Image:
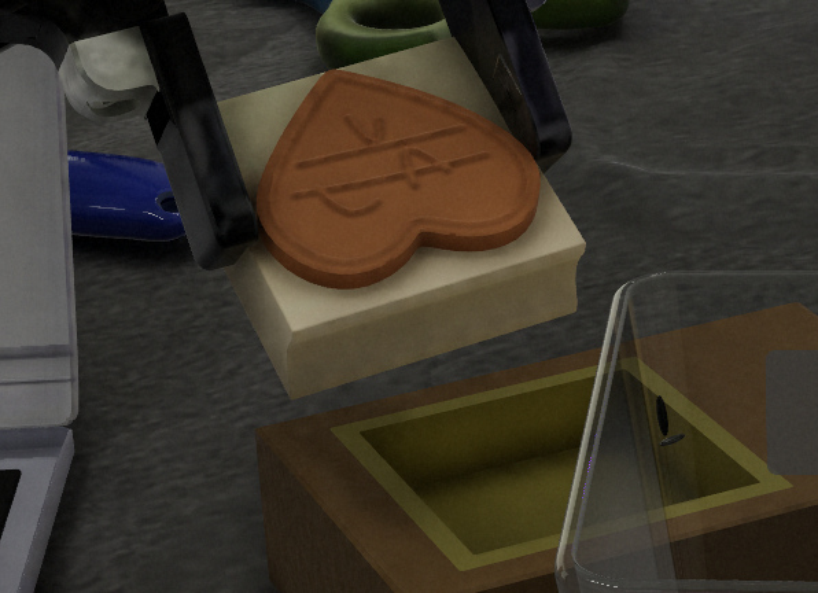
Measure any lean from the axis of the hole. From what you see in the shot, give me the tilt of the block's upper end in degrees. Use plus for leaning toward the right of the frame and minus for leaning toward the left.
6°
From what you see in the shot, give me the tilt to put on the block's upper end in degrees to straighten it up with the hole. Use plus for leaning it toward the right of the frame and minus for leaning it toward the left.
-6°
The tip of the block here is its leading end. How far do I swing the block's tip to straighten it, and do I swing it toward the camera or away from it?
27°, toward the camera
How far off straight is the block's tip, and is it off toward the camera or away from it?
27°, away from the camera
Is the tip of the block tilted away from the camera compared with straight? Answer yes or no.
yes
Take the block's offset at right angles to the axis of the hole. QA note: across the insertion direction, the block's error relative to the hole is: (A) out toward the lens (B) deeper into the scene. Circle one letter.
B
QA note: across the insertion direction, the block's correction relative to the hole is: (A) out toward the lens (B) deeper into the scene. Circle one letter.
A
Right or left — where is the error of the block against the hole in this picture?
Left
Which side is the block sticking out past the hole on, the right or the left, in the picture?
left
